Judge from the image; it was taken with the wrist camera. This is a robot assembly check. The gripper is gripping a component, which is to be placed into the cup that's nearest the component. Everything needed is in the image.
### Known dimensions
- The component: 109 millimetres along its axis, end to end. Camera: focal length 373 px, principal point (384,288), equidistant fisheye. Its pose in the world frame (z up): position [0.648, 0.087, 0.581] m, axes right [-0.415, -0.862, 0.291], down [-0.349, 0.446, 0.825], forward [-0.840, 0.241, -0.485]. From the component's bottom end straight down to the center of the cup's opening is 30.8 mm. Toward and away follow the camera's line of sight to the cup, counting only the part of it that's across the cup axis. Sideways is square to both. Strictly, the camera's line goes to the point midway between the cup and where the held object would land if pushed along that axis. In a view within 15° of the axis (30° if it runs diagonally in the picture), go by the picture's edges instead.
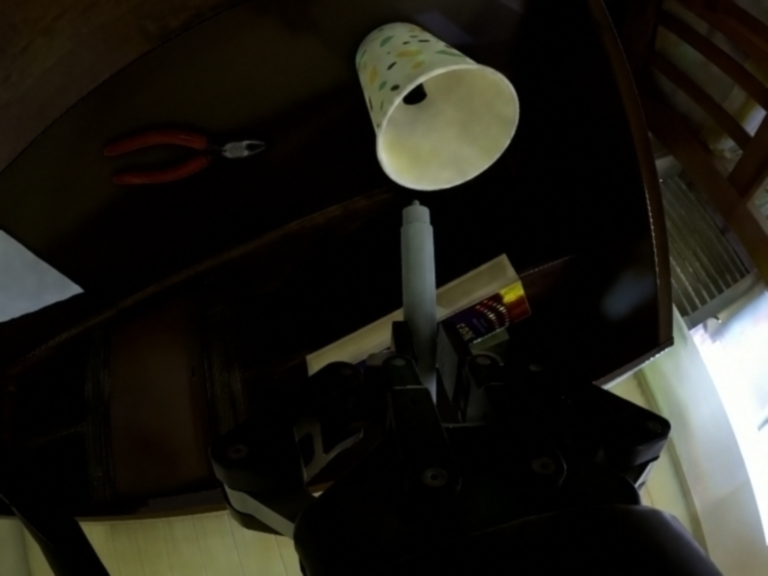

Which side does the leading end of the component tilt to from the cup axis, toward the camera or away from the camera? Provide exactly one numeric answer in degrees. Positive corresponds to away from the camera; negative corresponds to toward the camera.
-6

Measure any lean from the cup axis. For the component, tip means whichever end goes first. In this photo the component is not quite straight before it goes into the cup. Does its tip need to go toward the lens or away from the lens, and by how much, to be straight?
Away from the lens, 6°

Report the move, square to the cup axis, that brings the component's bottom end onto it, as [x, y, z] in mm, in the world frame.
[0.1, -36.5, 0.0]

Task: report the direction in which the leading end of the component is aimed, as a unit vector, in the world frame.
[0.11, -0.36, -0.93]

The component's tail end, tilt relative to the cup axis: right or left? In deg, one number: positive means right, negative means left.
-21

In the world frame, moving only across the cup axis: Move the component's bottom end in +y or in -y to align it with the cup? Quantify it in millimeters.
-y, 36.5 mm

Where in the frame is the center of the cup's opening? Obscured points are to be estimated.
(452,133)

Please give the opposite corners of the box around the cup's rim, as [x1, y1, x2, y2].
[381, 69, 516, 186]

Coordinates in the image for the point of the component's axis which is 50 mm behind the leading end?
(418,293)

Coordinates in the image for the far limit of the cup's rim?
(472,175)

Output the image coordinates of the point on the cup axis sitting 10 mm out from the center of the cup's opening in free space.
(460,144)

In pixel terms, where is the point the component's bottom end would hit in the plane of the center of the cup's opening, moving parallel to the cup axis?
(396,163)
